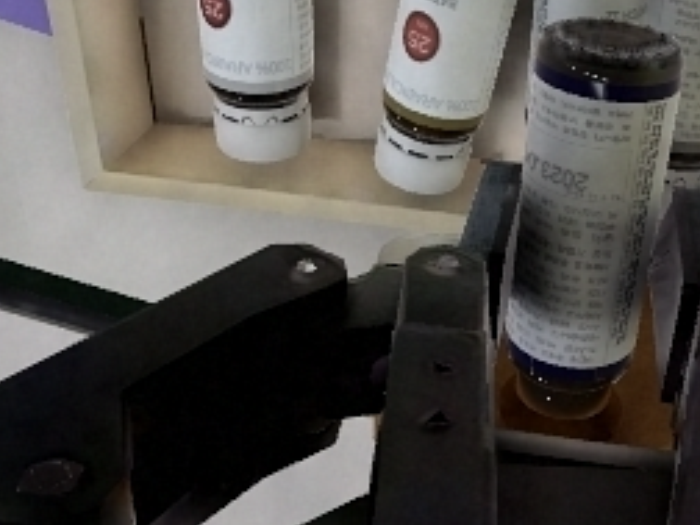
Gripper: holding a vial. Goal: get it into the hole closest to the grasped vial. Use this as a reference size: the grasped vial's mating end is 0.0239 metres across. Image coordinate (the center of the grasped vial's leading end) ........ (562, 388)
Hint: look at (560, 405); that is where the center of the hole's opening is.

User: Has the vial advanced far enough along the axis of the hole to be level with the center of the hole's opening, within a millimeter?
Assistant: no
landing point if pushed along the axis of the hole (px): (558, 418)
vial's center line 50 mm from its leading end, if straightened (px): (595, 162)
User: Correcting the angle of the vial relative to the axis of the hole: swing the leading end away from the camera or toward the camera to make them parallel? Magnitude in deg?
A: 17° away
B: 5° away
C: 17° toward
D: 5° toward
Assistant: B
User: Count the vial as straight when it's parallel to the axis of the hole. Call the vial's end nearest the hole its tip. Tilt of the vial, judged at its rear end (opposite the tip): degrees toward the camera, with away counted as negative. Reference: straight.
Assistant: -5°
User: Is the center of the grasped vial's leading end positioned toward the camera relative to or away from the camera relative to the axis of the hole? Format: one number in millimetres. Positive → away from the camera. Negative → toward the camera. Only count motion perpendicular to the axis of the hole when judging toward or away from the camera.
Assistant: -4
